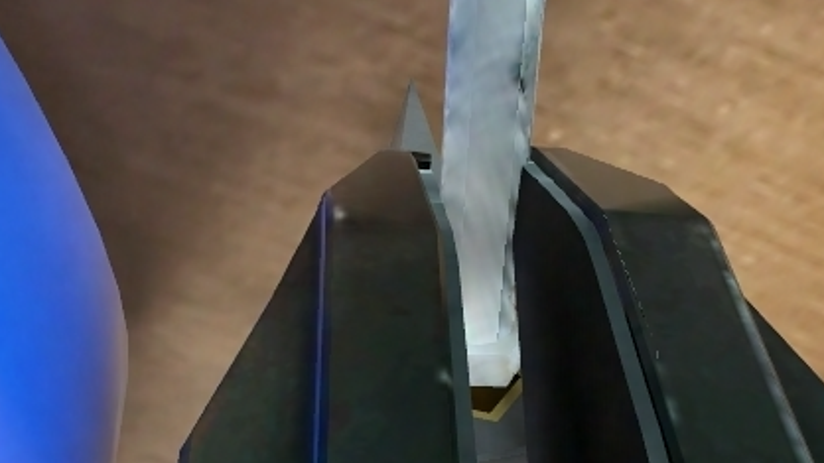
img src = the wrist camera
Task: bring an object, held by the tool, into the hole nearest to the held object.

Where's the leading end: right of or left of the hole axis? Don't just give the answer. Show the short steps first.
Leading end at (471, 351), hole at (444, 359)
Gap along the axis ≈ 1.8 mm
Pushed straight in, it lands at (465, 366)
Its miss has a component of 22.7 px right
Scale that way ≈ 10.5 px/mm
Offset = 22.7 / 10.5 = 2.2 mm
Answer: right
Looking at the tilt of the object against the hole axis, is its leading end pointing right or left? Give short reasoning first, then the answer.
Leading end at (471, 351)
30 mm back along its center line: (491, 77)
If it were straight, that would be at (573, 70)
The difference has a component of 74.1 px left
At about 11.94 px/mm, that's 74.1 / 11.94 = 6.2 mm
Its back end leans asin(6.2 / 30) = 12° that way, so its leading end points right
Answer: right
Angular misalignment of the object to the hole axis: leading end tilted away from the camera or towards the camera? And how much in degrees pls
away, 11°
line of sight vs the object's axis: 49°
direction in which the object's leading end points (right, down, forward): [0.00, 0.86, 0.52]
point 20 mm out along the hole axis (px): (507, 181)
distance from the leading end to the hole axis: 2.2 mm
